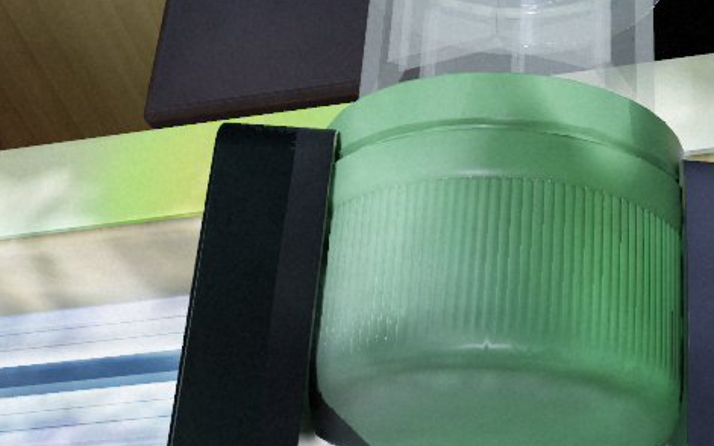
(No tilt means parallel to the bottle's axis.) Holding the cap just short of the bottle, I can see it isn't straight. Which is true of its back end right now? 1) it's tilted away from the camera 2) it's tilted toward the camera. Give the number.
1

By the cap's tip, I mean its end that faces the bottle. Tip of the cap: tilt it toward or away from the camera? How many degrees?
Away, 4.4°

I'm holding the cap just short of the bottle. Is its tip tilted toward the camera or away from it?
Toward the camera.
